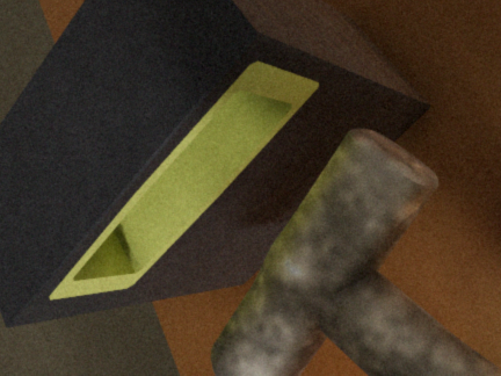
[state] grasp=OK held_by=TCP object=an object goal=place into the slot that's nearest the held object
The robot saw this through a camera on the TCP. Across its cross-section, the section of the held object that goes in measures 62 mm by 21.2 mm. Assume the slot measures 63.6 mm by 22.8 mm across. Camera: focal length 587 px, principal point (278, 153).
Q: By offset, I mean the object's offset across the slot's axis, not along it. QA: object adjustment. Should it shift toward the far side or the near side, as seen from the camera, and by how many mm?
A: Near side, 2.7 mm
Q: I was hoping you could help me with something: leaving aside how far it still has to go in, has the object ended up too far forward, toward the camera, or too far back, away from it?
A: back
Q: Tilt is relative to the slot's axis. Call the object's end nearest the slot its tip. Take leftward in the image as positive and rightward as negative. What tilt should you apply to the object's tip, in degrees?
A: -14°
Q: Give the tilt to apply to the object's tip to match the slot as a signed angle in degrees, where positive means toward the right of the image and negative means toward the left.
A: +14°
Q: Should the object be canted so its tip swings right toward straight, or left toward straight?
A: Right
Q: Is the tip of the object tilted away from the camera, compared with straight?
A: Yes
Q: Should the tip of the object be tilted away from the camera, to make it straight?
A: No
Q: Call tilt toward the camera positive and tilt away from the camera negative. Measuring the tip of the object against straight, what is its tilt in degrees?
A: -2°
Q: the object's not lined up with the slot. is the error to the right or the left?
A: to the right
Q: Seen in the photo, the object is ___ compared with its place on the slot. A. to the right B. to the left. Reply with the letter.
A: A
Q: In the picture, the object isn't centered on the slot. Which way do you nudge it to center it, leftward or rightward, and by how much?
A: Leftward, 13.7 mm
